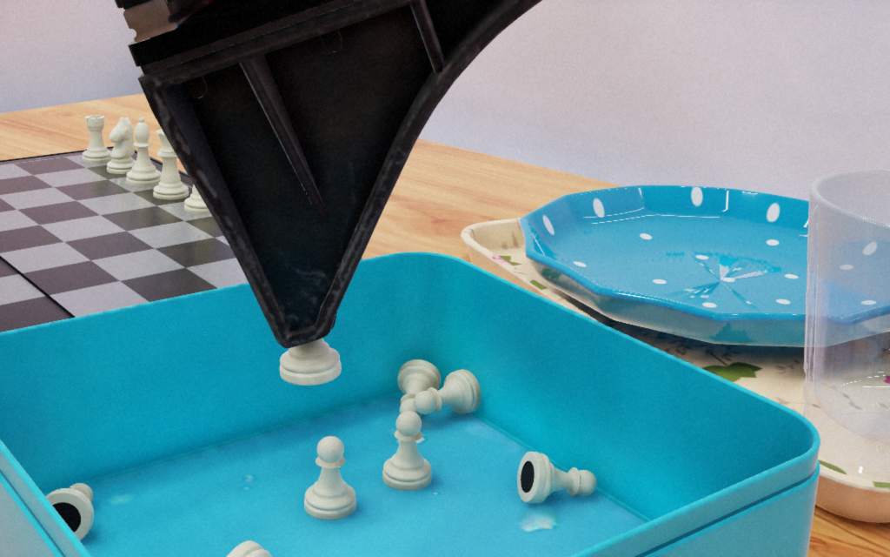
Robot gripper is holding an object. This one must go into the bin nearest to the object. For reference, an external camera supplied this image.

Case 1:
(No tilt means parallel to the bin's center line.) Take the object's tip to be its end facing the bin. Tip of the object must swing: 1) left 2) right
1

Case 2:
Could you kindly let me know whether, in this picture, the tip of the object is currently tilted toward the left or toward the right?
The tip is tilted toward the right.

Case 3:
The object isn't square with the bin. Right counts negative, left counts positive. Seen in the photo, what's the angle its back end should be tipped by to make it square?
-3°

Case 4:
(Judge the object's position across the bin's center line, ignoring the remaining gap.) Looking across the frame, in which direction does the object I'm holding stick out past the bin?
To the left.

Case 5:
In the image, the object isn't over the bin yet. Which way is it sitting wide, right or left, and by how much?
Left, 14 mm
